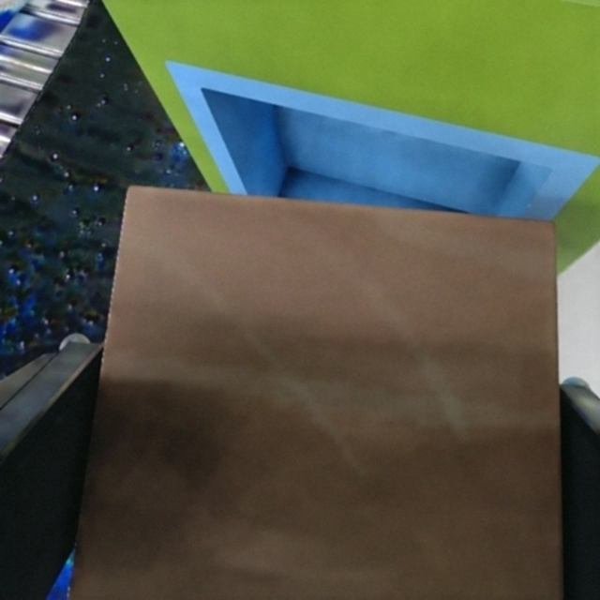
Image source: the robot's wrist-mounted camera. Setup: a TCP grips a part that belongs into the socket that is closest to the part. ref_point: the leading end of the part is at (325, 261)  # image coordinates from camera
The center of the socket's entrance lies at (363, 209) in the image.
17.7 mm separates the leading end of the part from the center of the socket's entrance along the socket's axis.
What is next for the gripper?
Tilt the part's back end 14.7° to the left and 2.1° nearer to the camera, pivoting on its leading end. Roll it 9.1° anticlockwise, as seen from its back end. Move the part 4 mm to the right and 12 mm further from the camera. Then push it straight in.

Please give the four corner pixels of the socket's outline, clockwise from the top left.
(199, 86), (554, 168), (469, 289), (263, 231)

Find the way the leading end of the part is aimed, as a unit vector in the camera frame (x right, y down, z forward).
[0.07, -0.98, 0.19]

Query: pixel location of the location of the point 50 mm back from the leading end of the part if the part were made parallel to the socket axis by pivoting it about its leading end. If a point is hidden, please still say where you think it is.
(230, 536)

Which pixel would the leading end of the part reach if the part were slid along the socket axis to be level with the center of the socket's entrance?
(354, 178)

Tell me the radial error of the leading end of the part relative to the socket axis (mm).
13 mm
